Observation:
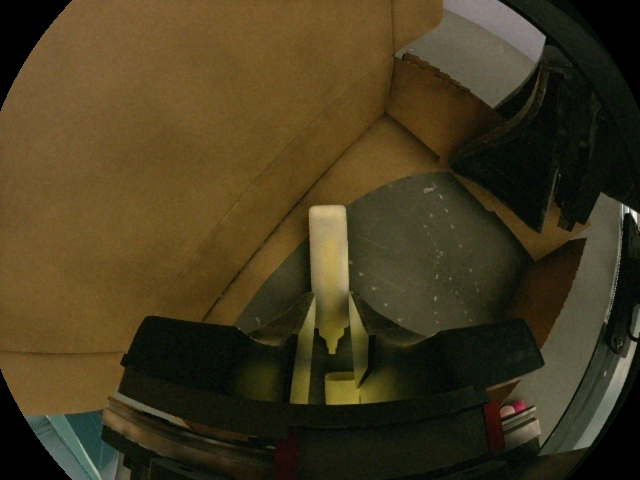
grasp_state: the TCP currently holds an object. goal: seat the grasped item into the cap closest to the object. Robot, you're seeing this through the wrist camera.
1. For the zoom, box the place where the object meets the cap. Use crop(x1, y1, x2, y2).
crop(280, 310, 380, 410)
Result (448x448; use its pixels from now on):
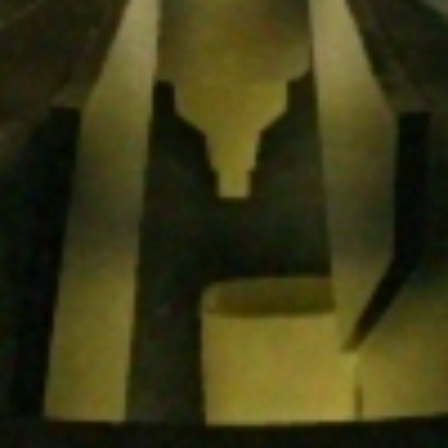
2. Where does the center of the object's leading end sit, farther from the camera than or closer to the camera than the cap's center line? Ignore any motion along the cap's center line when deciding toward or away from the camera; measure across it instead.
farther
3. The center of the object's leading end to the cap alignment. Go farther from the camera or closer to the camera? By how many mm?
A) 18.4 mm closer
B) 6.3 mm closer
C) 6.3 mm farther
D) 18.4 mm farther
B
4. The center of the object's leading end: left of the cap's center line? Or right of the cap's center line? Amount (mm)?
6.6 mm left
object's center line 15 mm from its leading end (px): [231, 110]
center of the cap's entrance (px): [278, 296]
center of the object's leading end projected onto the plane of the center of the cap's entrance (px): [236, 281]
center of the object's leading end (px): [233, 194]
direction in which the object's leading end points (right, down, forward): [0.04, 1.00, 0.06]
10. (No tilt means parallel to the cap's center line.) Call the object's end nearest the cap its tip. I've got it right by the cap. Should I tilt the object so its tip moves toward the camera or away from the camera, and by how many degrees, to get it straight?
Tip toward the camera, 11°
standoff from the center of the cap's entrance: 15.3 mm
